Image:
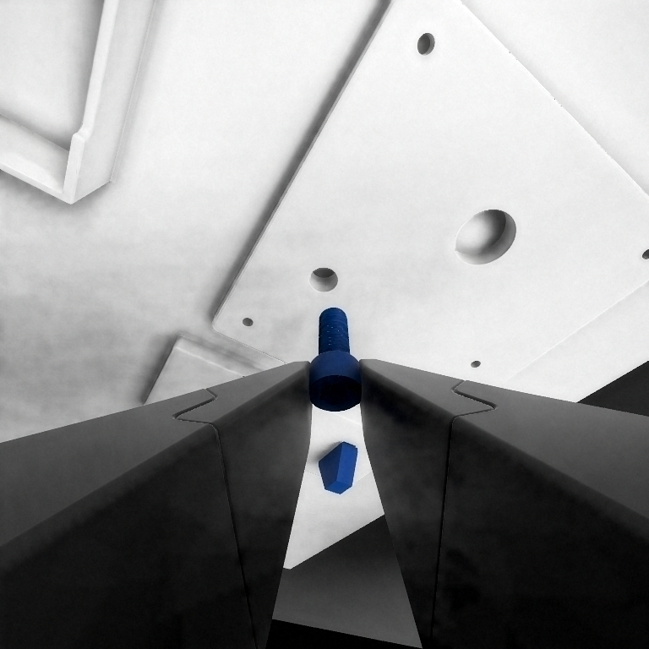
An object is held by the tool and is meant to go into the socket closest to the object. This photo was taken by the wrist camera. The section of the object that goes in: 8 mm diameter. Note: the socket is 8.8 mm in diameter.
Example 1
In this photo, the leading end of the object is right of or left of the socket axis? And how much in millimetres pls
3 mm right
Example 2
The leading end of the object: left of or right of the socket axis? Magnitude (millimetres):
3 mm right
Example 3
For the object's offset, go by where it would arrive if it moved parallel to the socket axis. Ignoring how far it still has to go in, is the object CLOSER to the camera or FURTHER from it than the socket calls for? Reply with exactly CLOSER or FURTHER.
FURTHER
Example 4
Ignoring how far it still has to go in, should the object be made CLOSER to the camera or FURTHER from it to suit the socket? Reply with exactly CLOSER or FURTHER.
CLOSER
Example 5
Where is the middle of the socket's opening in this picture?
(323, 280)
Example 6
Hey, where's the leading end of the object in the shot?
(333, 318)
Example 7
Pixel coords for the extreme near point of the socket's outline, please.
(323, 268)
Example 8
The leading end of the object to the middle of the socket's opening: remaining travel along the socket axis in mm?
17 mm
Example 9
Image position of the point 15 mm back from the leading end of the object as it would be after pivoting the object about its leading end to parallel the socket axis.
(333, 355)
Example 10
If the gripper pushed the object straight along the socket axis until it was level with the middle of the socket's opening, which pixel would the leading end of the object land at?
(332, 287)
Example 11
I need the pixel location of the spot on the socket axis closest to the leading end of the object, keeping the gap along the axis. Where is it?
(322, 311)
